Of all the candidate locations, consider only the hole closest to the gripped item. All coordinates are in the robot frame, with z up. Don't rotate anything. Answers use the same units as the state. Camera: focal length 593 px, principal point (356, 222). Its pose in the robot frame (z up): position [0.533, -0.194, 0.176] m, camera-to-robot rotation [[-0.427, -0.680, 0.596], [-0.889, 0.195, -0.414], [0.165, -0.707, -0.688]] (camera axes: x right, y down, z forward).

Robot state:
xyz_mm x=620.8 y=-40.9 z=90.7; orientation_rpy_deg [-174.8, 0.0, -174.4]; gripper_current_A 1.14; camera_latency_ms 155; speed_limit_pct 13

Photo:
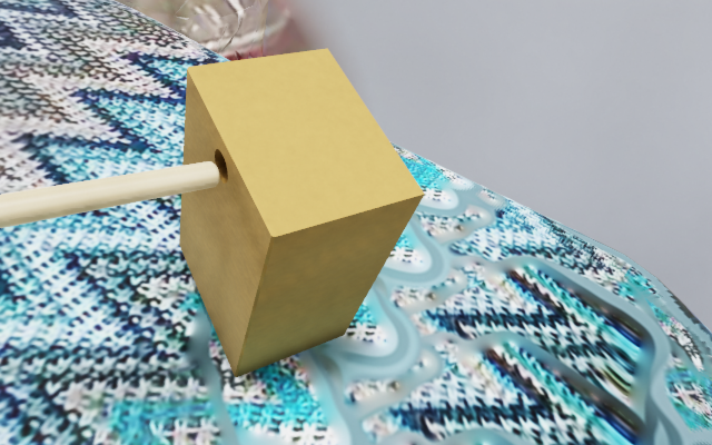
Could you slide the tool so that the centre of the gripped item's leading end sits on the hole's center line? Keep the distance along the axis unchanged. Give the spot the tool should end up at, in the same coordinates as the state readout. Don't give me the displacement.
x=624.9 y=-40.6 z=88.8
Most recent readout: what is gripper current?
1.14 A
